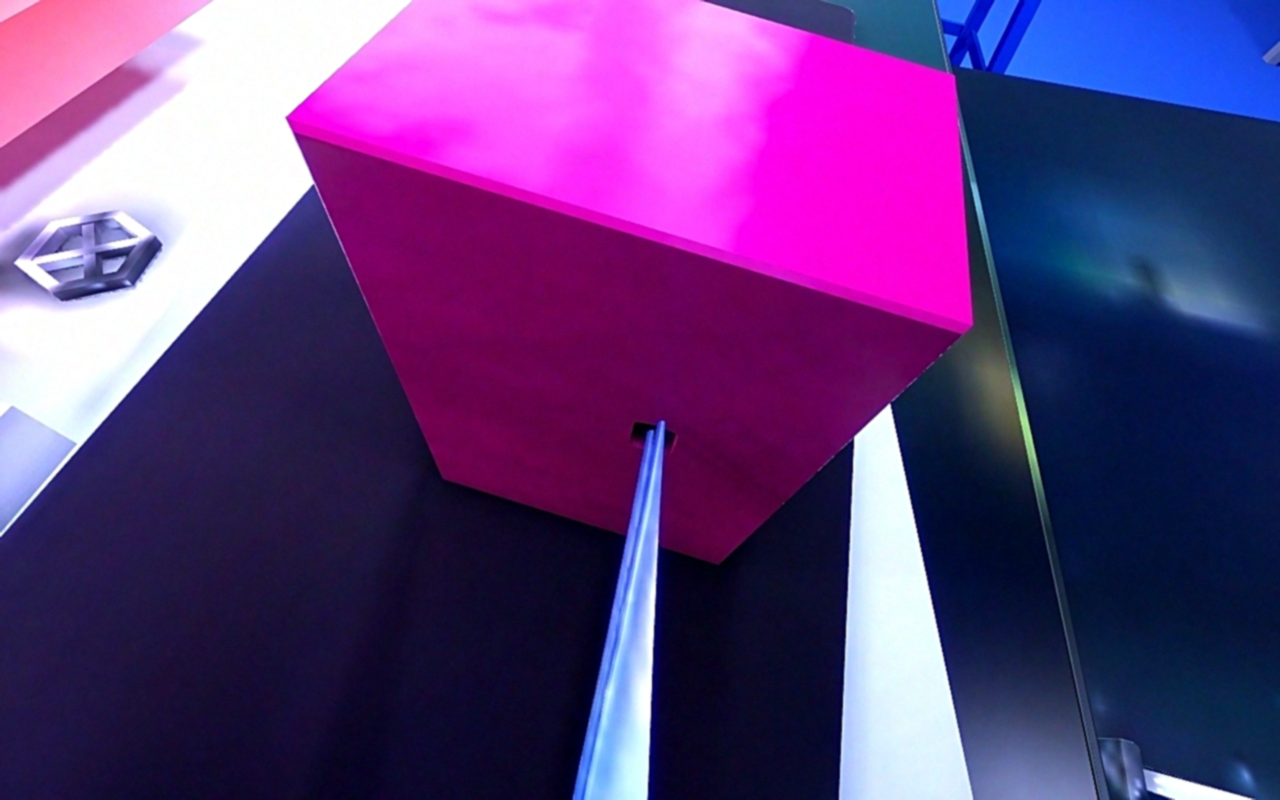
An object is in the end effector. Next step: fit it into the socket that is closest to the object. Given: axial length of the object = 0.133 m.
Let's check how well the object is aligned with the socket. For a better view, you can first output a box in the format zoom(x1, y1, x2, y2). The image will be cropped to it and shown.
zoom(450, 250, 850, 650)
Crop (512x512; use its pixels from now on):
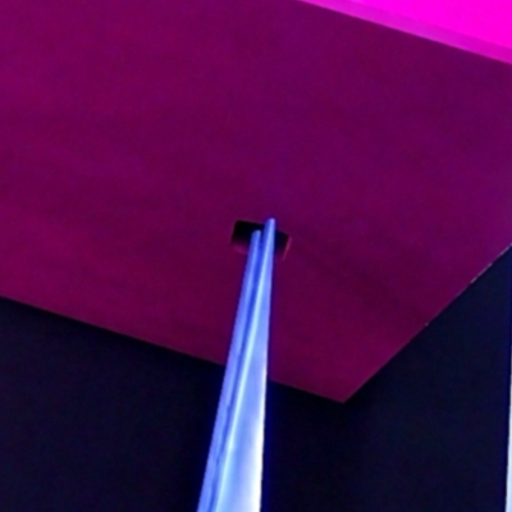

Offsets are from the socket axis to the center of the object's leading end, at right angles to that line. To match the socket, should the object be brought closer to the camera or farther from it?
Farther

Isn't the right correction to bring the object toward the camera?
No

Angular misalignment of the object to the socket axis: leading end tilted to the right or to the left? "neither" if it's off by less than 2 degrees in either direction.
Left

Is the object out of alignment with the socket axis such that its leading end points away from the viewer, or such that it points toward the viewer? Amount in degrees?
5 degrees toward

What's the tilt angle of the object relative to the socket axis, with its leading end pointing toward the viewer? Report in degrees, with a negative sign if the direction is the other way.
5
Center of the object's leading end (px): (263, 226)
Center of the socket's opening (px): (259, 241)
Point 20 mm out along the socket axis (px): (205, 430)
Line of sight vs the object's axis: 66 degrees
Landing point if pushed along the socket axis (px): (266, 216)
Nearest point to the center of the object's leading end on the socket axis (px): (257, 251)
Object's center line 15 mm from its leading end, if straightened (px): (221, 373)
